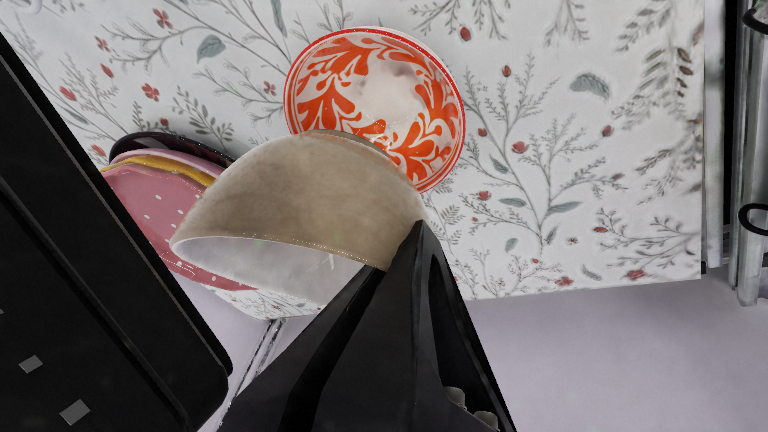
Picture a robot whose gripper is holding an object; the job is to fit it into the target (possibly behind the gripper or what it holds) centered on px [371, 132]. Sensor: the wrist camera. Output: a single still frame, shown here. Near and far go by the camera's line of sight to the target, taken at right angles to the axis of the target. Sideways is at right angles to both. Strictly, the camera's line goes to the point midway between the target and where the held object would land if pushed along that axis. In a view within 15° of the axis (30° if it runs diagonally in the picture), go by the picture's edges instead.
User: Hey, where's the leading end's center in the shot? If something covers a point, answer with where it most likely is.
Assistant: (342, 165)
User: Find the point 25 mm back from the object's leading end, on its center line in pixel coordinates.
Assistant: (331, 206)
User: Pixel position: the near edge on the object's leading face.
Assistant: (359, 135)
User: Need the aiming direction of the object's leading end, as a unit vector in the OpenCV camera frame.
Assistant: [0.16, -0.90, 0.41]
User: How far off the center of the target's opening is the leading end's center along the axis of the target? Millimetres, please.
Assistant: 36.2 mm
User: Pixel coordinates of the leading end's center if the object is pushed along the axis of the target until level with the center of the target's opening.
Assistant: (360, 130)
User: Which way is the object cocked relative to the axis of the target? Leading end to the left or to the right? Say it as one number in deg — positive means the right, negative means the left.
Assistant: -10
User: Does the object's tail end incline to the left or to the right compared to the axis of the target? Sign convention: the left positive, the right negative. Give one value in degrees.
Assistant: -10
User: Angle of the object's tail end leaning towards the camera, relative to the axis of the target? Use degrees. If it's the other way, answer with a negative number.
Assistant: -15
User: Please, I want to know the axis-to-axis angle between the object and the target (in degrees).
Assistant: 18
